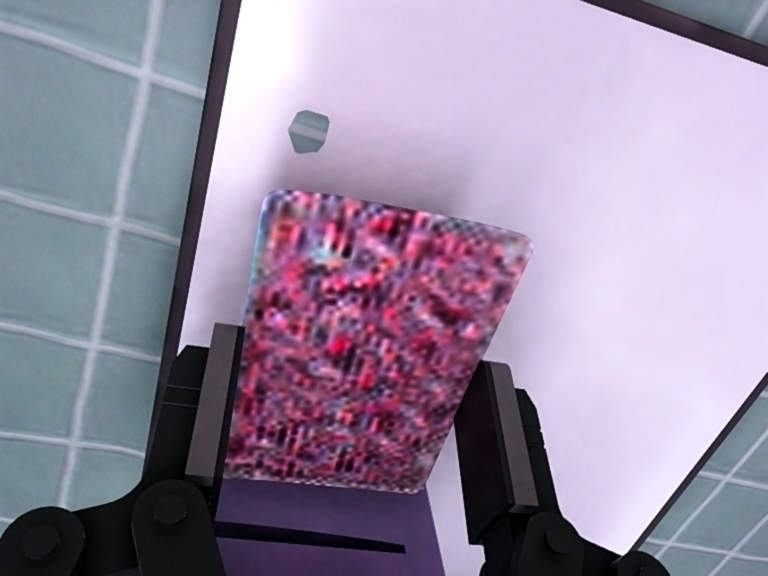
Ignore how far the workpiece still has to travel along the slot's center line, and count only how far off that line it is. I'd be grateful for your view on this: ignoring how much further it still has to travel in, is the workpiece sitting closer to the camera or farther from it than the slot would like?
farther

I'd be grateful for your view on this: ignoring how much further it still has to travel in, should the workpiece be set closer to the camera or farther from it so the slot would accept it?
closer

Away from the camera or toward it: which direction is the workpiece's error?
Away from the camera.

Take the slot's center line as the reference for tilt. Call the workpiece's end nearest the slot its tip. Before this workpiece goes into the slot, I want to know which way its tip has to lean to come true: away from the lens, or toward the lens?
Toward the lens
